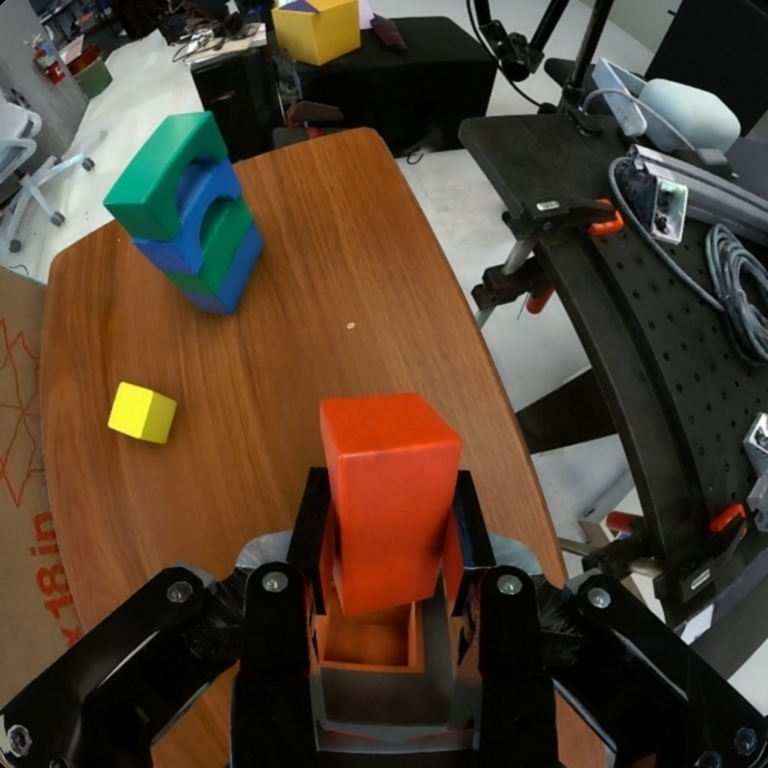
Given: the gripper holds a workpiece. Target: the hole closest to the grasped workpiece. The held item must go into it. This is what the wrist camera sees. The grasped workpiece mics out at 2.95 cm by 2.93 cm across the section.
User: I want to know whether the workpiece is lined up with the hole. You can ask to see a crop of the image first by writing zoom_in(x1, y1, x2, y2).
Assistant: zoom_in(150, 310, 590, 750)
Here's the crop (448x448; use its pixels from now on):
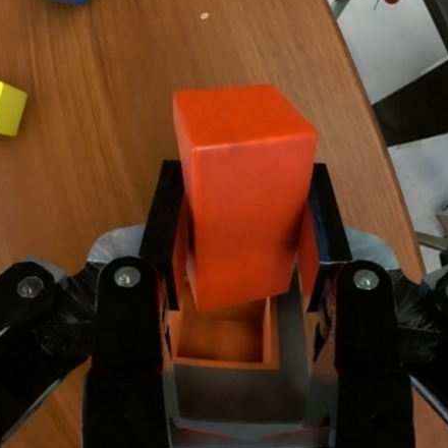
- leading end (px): [231, 270]
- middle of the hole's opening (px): [221, 319]
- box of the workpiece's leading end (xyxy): [179, 233, 289, 313]
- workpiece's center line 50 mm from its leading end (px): [237, 143]
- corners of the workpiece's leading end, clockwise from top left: [179, 246], [259, 233], [289, 293], [197, 313]
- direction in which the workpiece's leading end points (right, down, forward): [-0.04, 0.93, 0.36]
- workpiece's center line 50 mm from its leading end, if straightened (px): [238, 141]
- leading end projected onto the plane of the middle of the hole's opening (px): [230, 288]
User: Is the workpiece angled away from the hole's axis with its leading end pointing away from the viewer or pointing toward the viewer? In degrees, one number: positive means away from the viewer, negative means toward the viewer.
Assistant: 1
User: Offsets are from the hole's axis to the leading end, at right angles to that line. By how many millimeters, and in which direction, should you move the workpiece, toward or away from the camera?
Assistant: 14 mm toward the camera
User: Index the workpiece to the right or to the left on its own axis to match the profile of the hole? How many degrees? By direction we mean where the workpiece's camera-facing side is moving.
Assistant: left, 19°
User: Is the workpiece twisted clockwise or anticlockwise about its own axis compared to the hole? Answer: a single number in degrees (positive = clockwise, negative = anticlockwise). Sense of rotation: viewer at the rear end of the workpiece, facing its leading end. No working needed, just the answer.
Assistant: -19
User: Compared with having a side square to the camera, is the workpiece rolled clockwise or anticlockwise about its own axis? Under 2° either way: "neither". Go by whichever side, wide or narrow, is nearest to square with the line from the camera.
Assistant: anticlockwise
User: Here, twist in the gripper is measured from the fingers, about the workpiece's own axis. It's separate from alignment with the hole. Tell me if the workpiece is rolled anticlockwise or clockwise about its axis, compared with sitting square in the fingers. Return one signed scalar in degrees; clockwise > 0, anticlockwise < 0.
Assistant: -17
